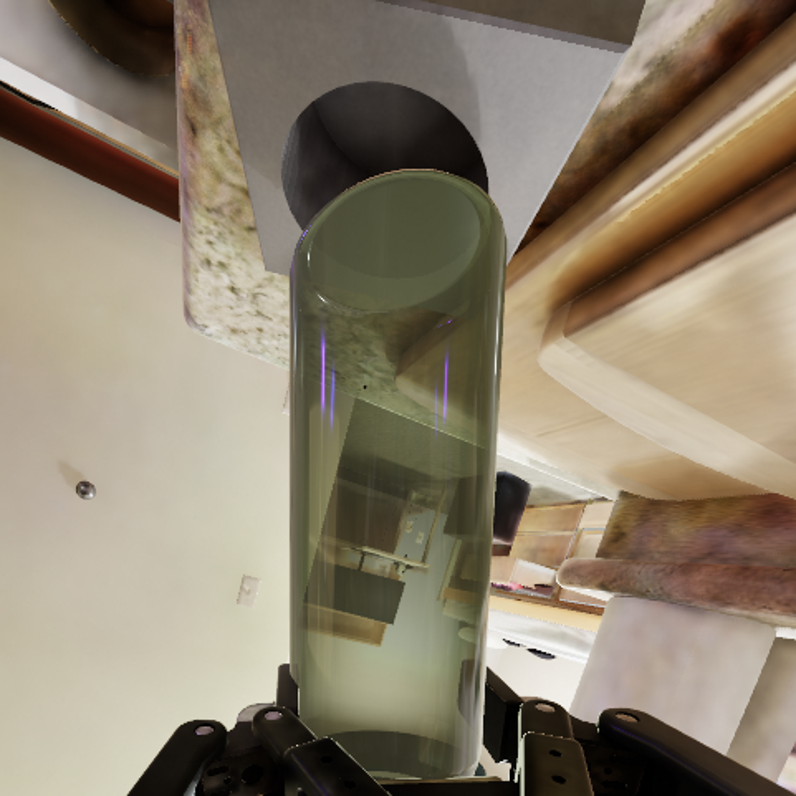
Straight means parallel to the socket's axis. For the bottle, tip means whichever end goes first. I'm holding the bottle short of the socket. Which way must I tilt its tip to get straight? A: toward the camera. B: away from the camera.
A
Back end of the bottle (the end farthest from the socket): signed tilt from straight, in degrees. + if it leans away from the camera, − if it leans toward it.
-3°
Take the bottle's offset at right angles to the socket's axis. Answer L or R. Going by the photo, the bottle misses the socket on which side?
R
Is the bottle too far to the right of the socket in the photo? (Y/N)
Y
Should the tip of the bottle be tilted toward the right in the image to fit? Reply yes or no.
yes
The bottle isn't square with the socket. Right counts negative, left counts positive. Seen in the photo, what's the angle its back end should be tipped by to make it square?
14°
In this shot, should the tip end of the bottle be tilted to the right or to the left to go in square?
It should be tilted to the right.
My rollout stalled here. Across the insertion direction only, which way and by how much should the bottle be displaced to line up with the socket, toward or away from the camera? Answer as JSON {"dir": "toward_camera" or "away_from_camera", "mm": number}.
{"dir": "away_from_camera", "mm": 7.2}
